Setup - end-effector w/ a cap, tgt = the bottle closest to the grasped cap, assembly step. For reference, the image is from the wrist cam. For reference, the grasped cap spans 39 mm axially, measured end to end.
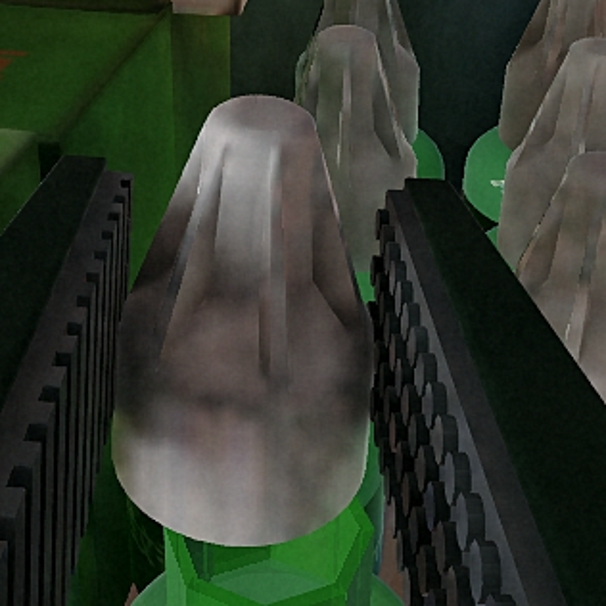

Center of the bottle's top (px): (268, 525)
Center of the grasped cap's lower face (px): (239, 445)
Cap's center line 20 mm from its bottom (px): (250, 286)
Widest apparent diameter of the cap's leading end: 254 px
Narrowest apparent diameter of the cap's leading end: 185 px
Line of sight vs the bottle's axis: 43°
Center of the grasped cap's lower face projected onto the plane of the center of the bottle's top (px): (239, 478)
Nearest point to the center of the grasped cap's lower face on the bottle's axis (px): (268, 491)

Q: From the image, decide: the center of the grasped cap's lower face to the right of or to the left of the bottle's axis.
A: Left

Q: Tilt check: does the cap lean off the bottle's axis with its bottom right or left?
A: Left

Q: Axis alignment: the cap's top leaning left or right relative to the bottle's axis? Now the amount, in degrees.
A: 4° right

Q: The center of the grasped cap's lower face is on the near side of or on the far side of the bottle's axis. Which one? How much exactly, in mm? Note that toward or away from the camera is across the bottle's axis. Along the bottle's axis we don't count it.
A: 6.4 mm to the far side

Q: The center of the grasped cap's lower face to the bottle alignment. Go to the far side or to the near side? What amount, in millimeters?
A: 6.4 mm to the near side
